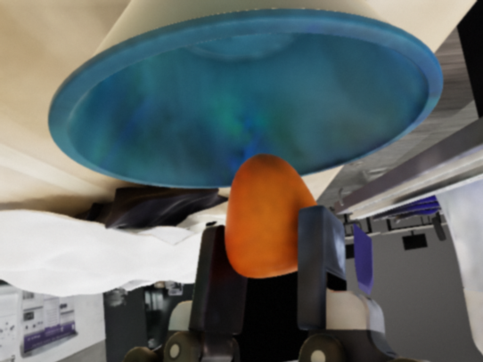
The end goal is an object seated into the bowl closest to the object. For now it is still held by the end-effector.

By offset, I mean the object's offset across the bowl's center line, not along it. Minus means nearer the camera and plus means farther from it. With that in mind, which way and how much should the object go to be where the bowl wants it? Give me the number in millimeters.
-8.2 mm
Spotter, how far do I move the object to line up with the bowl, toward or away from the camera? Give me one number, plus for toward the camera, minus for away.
+8.2 mm
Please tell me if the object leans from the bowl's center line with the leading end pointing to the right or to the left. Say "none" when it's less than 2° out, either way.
none
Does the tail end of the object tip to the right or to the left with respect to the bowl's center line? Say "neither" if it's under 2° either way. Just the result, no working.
neither
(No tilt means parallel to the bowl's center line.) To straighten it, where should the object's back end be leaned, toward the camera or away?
It should be leaned toward the camera.
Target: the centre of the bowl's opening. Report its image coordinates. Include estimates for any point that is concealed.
[257, 144]
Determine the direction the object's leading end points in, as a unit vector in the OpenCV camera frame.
[-0.17, -0.98, 0.07]
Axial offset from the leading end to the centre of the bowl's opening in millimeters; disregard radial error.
0.5 mm
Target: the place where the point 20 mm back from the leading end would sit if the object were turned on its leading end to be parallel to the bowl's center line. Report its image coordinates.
[267, 204]
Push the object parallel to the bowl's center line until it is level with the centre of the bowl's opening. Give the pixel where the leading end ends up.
[260, 151]
